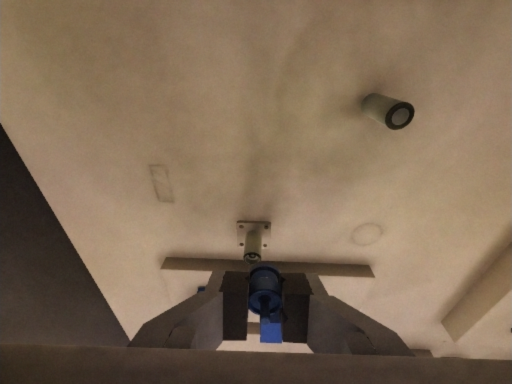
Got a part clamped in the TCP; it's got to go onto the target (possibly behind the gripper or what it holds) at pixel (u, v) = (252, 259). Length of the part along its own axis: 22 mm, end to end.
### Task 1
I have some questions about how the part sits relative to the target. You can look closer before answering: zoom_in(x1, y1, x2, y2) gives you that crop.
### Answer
zoom_in(200, 230, 340, 370)
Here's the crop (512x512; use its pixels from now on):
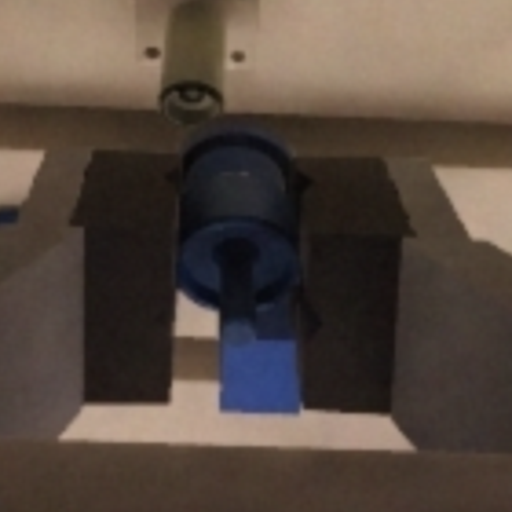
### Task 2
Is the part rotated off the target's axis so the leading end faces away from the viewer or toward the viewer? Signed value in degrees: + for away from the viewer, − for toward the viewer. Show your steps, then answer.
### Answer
If it were straight, the part would be seen about 53° from end-on
It's seen about 42° from end-on
Its tail end leans 53 - 42 = 11° toward the viewer, so its leading end points away from the viewer
Answer: 11
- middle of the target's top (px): (191, 108)
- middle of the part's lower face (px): (234, 161)
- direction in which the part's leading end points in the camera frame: [0.02, -0.36, 0.93]
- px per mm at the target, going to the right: 8.1
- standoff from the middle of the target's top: 6.5 mm
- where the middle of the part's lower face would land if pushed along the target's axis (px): (234, 117)
